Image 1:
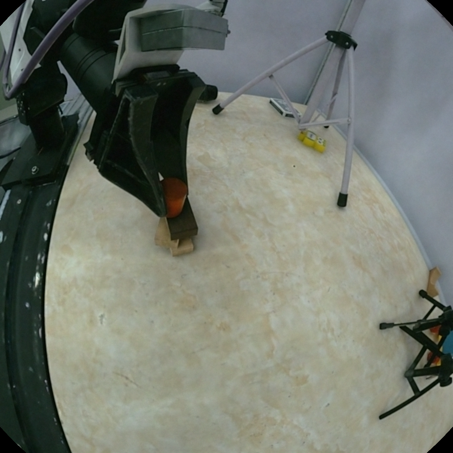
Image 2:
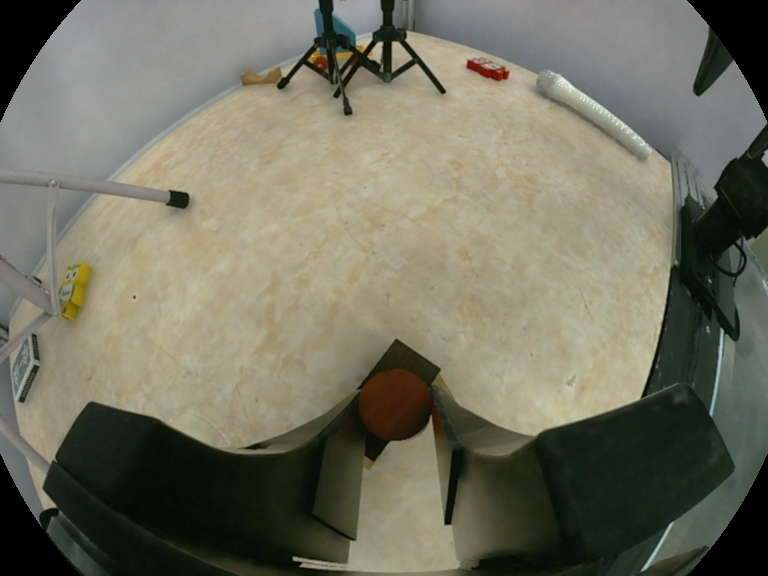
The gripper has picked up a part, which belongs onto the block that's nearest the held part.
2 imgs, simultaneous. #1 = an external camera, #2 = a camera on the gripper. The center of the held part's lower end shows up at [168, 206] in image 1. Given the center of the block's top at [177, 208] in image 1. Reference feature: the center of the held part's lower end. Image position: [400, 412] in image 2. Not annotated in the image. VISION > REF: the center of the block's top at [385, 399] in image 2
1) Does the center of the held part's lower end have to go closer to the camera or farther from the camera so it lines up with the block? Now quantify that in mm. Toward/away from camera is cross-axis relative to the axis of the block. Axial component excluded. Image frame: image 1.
Farther, 1 mm
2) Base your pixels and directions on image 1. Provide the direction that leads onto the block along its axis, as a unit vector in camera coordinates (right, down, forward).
[-0.19, 0.53, 0.82]
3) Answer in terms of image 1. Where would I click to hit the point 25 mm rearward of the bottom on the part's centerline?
[171, 190]
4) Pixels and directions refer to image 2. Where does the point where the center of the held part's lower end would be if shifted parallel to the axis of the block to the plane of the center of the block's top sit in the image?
[400, 412]
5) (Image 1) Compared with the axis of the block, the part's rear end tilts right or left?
Right
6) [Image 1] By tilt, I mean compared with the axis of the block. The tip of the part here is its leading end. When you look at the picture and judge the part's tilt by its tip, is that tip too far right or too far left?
The tip is too far left.
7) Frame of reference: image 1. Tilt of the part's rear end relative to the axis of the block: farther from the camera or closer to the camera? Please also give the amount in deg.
Farther, 1°
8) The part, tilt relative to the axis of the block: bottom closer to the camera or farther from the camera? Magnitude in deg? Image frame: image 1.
Closer, 1°
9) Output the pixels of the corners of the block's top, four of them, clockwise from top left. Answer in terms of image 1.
[159, 190], [184, 186], [198, 228], [170, 234]
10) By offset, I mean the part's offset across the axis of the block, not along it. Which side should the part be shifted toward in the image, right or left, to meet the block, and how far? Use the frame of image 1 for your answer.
Right, 10 mm
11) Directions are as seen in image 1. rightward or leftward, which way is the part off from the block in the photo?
leftward
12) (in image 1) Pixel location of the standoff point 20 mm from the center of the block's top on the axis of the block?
[178, 196]
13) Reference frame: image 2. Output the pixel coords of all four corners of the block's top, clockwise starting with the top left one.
[396, 337], [442, 368], [373, 462], [325, 426]
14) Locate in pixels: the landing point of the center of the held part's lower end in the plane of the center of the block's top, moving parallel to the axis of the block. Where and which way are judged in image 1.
[168, 209]
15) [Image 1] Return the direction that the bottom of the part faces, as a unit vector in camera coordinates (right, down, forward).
[-0.34, 0.55, 0.76]
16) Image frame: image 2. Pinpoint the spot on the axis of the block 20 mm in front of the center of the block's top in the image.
[385, 396]
